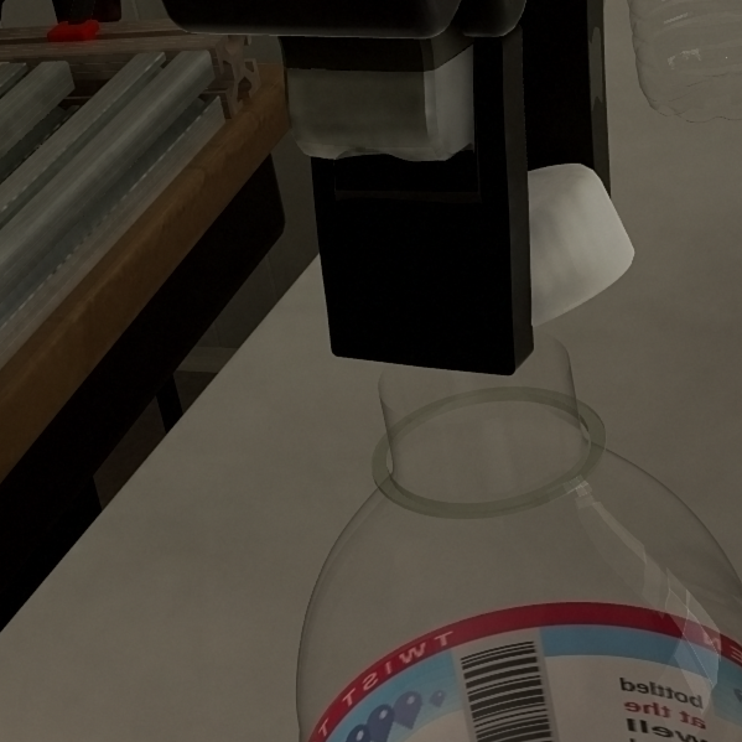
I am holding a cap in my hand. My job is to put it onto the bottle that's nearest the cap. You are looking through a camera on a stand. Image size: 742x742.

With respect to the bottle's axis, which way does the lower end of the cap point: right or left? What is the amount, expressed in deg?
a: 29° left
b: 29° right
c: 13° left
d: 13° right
d

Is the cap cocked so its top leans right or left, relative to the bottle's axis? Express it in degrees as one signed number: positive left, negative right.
13

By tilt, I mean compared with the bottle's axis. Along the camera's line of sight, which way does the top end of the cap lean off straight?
Away from the camera

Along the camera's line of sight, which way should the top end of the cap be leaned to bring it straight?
Toward the camera

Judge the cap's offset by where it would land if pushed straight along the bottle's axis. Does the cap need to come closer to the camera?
Yes.

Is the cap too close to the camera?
No.

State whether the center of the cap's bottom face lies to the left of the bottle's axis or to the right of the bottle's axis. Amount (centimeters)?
0.7 cm right
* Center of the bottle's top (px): (472, 372)
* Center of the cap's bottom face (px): (520, 301)
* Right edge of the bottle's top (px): (569, 355)
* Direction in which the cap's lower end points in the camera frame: [0.42, 0.90, 0.14]
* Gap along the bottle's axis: 0.6 cm
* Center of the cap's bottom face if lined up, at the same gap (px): (464, 327)
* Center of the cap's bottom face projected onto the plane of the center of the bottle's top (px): (528, 346)
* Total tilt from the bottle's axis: 20°
